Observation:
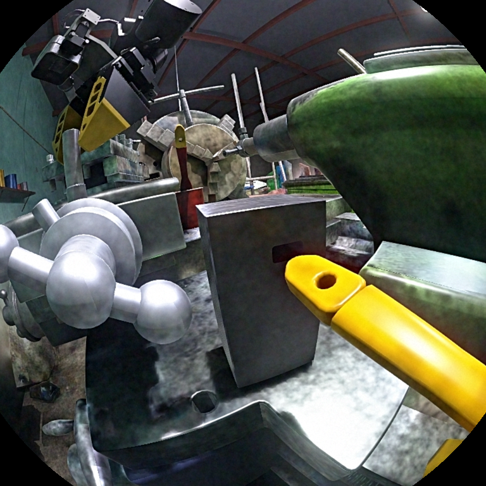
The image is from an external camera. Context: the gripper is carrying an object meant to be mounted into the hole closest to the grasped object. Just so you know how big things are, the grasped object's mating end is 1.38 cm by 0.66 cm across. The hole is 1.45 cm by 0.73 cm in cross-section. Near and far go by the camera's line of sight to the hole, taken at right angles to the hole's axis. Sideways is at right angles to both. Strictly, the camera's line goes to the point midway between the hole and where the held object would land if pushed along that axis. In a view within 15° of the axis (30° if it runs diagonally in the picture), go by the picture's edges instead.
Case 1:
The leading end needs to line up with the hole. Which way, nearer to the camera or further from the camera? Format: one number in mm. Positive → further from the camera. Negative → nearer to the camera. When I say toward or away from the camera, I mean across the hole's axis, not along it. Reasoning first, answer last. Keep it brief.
Leading end at (293, 265), hole at (288, 251)
Gap along the axis ≈ 16.6 mm
Pushed straight in, it lands at (271, 250)
Its miss has a component of 14.4 px nearer to the camera
Scale that way ≈ 2.08 px/mm
Offset = 14.4 / 2.08 = 6.9 mm
Answer: +6.9
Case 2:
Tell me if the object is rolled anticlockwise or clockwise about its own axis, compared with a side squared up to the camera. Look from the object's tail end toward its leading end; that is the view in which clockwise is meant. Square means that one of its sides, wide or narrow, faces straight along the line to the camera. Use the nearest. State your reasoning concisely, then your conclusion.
Across its leading end, its midline runs from (285, 270) to (300, 260)
Square to the camera, that would run from (288, 273) to (298, 257)
So it's rolled about 29° clockwise
Answer: clockwise
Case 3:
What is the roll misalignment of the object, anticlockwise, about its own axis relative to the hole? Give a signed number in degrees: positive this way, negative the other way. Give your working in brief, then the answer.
Across its leading end, its midline runs from (285, 270) to (300, 260)
Matched to the hole, that would run from (285, 267) to (301, 263)
So it's rolled about 19° anticlockwise
Answer: +19
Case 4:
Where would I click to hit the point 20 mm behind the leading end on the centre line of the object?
(334, 294)
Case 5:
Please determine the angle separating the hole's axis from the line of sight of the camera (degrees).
35
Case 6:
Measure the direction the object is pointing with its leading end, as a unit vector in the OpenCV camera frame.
[-0.31, -0.27, 0.91]
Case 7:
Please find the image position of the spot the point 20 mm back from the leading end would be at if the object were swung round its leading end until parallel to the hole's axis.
(333, 294)
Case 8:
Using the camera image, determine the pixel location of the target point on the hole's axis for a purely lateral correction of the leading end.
(311, 266)
